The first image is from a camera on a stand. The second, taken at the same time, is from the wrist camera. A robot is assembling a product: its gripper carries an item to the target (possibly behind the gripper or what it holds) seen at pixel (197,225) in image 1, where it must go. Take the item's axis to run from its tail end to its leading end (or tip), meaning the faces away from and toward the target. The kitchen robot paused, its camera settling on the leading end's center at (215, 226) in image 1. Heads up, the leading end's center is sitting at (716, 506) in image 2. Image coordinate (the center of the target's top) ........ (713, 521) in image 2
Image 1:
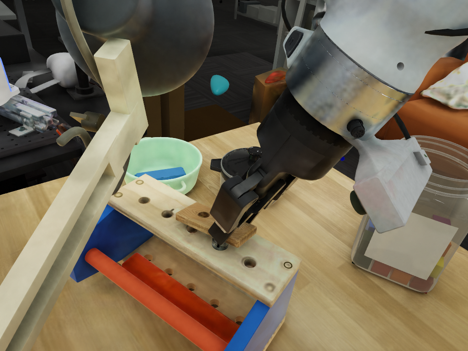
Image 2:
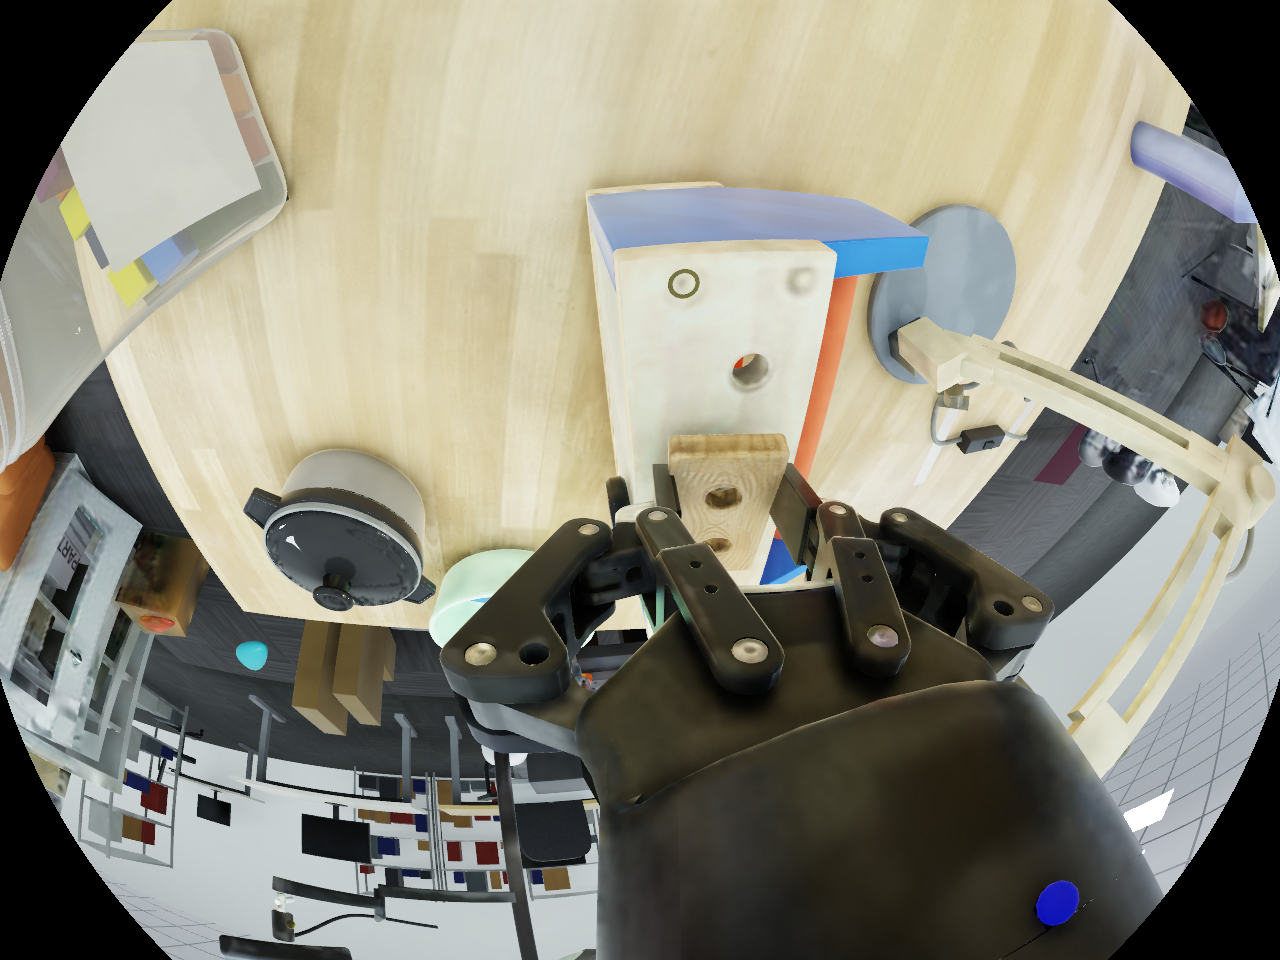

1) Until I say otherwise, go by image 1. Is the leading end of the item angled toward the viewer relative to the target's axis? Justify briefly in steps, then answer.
Leading end at (215, 226)
10 mm back along its center line: (215, 218)
If it were straight, that would be at (215, 220)
The difference has a component of 1.2 px away from the viewer
At about 0.59 px/mm, that's 1.2 / 0.59 = 2.0 mm
Its tail end leans asin(2.0 / 10) = 12° that way, so its leading end points toward the viewer
Answer: yes
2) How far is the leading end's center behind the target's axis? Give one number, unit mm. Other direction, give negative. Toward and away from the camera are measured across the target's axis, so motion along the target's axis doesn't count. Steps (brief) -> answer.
Image 1: leading end at (215, 226), target at (197, 225)
Image 2: leading end at (716, 506), target at (713, 521)
Let g be the gap along the axis, d the offset away from image 1's camera, and s the offset to the right in image 1
s ≈ 21.0 mm
In image 1 it looks -0.8 mm out along the axis: 0.73 g + 0.68 d - 0.02 s = -0.8
In image 2 it looks 3.2 mm across the axis (right is positive): -0.94 d - 0.34 s = 3.2
Solving: g = 9.7 mm, d = -11.0 mm
Answer: -11.0
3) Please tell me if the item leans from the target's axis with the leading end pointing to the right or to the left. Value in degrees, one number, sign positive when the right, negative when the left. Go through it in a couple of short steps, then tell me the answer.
Leading end at (215, 226)
10 mm back along its center line: (215, 218)
If it were straight, that would be at (215, 220)
The difference has a component of 0.1 px to the right
At about 0.87 px/mm, that's 0.1 / 0.87 = 0.1 mm
Its tail end leans asin(0.1 / 10) = 1° that way, so its leading end points to the left
Answer: -1
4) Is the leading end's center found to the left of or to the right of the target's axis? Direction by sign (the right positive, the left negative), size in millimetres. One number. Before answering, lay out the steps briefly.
Leading end at (215, 226), target at (197, 225)
Gap along the axis ≈ 10.0 mm
Pushed straight on, it lands at (214, 232)
Its miss has a component of 17.7 px to the right
Scale that way ≈ 0.84 px/mm
Offset = 17.7 / 0.84 = 21.1 mm
Answer: 21.1
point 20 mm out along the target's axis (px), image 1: (197, 212)
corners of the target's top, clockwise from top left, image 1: (104, 196), (145, 173), (303, 258), (272, 301)
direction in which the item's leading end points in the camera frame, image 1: [-0.09, 0.92, 0.38]
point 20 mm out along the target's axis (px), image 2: (726, 556)
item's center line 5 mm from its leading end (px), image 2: (717, 516)
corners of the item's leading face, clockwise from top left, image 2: (668, 434), (786, 431), (748, 554), (666, 557)
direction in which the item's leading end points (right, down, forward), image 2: [-0.01, -0.80, 0.60]
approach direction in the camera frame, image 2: [-0.18, -0.71, 0.68]
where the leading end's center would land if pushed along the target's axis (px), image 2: (710, 488)
